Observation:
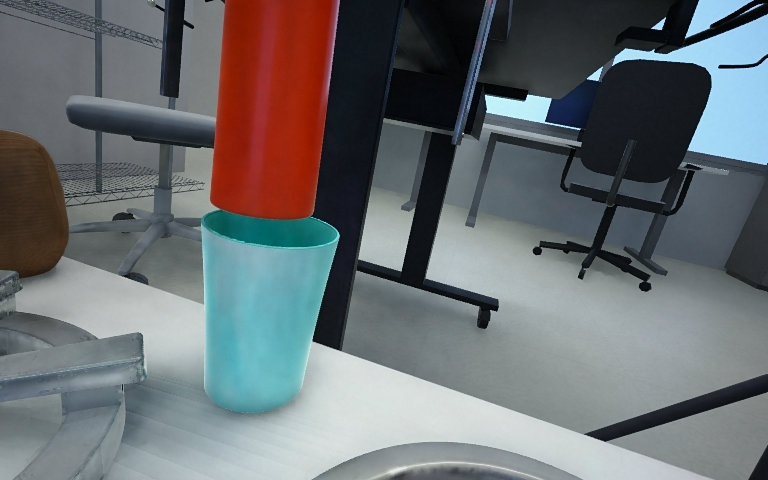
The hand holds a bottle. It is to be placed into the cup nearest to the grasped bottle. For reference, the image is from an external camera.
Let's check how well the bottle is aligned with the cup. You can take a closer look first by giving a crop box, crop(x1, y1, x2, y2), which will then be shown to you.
crop(30, 0, 420, 390)
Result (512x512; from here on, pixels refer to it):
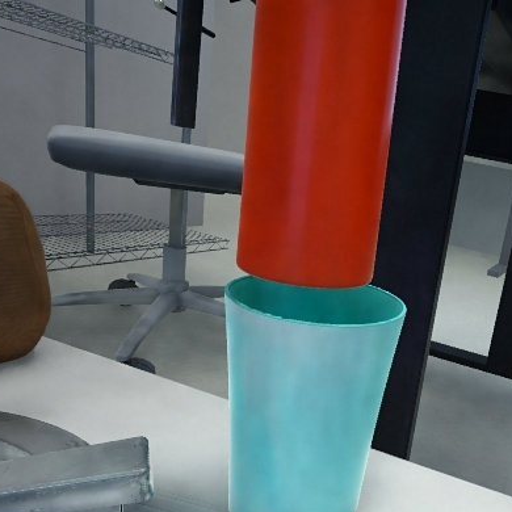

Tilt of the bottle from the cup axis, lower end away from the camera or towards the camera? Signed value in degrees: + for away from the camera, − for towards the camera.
-2

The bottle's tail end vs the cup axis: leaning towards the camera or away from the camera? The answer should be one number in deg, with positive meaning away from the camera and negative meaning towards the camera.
2

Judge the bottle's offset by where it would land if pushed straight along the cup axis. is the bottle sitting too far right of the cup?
no

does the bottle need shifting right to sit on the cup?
yes

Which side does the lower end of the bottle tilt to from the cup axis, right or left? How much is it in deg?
0°
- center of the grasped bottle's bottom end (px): (306, 273)
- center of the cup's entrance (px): (320, 295)
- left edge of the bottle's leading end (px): (235, 264)
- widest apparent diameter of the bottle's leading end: 137 px
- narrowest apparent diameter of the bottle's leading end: 27 px
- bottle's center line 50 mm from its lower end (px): (327, 78)
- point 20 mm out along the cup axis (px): (328, 224)
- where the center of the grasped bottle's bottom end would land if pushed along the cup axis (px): (304, 293)
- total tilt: 2°
